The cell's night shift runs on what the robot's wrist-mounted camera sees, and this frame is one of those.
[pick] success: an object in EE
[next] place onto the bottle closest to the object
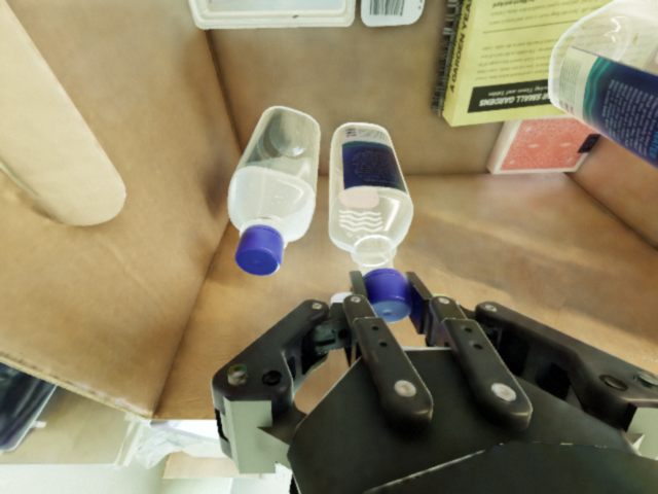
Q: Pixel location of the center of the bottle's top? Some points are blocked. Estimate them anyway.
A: [376, 272]
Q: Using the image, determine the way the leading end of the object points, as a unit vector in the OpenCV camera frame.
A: [0.02, -0.71, 0.70]
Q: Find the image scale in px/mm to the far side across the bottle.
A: 0.9
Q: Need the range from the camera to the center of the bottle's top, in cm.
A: 18.3 cm
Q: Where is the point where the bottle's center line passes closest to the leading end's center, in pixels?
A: [378, 288]
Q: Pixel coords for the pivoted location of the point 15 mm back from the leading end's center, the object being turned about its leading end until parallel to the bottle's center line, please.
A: [385, 302]
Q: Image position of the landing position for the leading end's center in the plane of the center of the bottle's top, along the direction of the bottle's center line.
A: [379, 265]
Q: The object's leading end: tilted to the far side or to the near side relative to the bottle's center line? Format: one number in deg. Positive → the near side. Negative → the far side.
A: -1
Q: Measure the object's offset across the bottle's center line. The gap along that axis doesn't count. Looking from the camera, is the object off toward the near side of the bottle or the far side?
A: Near side
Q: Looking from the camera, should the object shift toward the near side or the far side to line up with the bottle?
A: Far side
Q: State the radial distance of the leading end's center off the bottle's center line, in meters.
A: 0.0073
